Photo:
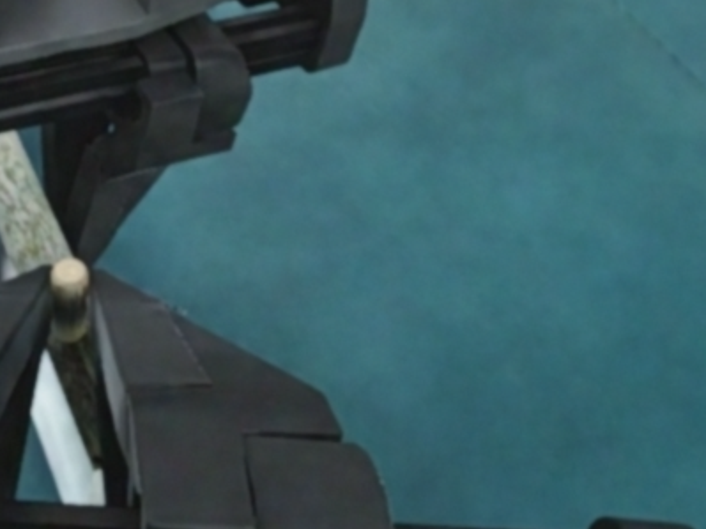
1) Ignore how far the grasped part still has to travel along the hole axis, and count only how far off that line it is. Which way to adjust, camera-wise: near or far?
Far.
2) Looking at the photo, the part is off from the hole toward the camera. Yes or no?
Yes
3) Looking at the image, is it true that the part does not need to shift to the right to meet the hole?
No
